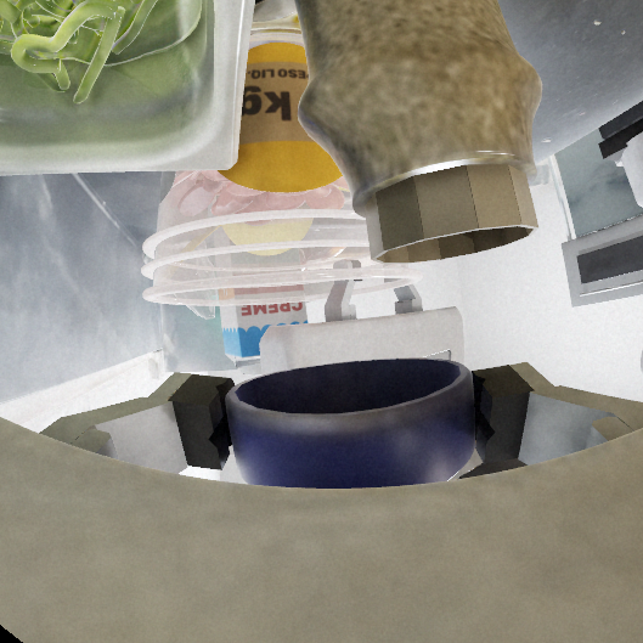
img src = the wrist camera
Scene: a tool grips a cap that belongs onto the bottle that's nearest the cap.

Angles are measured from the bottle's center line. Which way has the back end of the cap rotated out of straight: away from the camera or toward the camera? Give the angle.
Away from the camera, 2°

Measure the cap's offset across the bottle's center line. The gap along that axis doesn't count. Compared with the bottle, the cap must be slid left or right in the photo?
Right

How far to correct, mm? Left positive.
-32.4 mm

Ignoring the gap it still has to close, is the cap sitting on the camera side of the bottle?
Yes

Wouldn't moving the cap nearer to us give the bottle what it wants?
No
